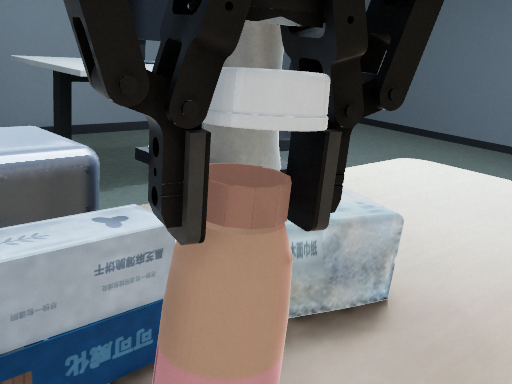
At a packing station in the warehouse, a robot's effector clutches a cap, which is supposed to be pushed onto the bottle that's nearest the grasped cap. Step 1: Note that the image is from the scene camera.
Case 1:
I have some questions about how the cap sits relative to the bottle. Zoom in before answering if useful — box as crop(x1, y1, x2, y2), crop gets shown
crop(140, 70, 370, 300)
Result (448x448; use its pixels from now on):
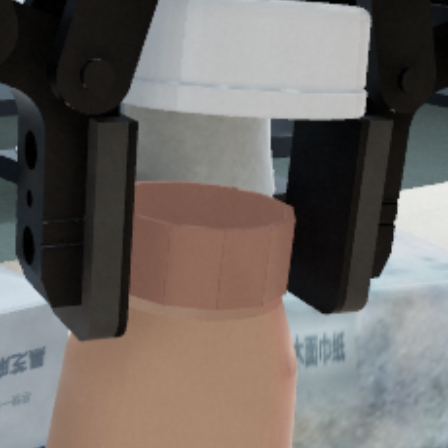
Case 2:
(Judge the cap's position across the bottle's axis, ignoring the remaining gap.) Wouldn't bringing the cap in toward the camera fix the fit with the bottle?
No
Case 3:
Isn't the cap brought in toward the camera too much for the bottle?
Yes
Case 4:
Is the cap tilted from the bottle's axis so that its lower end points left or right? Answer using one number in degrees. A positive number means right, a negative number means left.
2
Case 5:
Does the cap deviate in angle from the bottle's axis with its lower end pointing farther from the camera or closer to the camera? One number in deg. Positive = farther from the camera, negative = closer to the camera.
-5
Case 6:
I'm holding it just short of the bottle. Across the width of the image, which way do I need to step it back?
To the left.
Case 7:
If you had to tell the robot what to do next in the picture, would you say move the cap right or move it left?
I'd say move it left.
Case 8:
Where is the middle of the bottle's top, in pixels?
(200, 202)
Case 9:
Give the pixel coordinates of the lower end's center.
(241, 107)
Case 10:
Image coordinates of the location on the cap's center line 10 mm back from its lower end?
(245, 47)
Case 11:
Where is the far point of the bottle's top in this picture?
(204, 180)
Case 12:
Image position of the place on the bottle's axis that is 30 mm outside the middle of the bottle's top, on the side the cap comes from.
(215, 35)
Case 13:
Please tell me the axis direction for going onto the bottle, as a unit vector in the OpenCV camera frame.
[-0.09, 0.96, 0.28]
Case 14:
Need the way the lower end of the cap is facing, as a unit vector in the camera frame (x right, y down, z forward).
[-0.06, 0.98, 0.19]
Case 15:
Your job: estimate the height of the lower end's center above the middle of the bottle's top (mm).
19.5
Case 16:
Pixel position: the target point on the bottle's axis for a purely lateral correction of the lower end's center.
(210, 95)
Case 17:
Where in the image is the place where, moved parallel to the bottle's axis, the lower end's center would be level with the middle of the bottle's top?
(230, 219)
